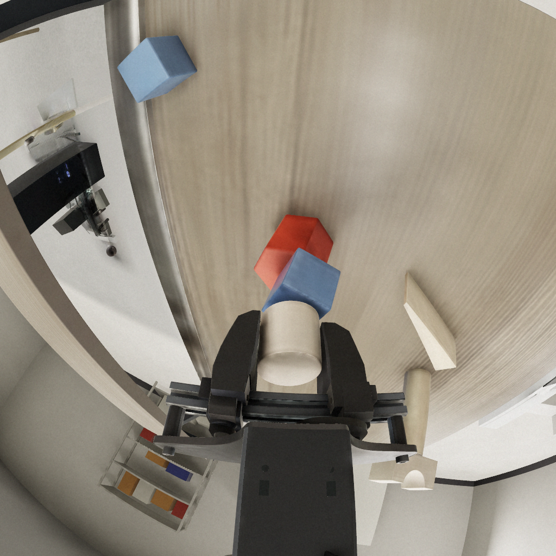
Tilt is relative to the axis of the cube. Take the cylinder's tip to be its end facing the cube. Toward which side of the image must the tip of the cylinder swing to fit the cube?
Right
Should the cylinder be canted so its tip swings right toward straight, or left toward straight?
Right
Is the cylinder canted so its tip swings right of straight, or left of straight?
Left
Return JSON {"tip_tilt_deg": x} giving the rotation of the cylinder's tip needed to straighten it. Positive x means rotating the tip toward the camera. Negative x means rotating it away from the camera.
{"tip_tilt_deg": 8}
